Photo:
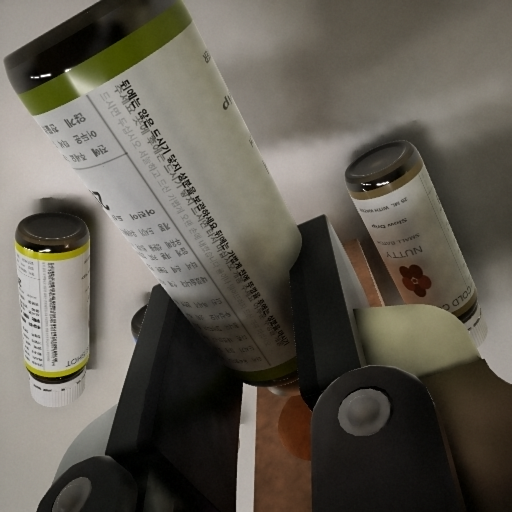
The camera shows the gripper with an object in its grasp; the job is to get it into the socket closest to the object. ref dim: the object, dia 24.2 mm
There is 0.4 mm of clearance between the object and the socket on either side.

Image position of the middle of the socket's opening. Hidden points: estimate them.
(326,413)
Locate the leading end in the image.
(297,361)
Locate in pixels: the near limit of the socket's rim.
(347,452)
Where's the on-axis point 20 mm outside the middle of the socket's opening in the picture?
(293,353)
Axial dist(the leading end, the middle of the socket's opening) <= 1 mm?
No
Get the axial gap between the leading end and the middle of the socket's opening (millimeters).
23 mm
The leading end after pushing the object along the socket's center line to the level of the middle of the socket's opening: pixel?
(338,436)
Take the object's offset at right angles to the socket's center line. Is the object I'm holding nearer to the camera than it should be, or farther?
It's nearer than it should be.
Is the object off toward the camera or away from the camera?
toward the camera
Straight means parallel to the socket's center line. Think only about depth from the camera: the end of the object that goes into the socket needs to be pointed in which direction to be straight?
Toward the camera
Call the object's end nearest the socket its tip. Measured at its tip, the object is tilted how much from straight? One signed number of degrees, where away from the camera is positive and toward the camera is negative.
+7°
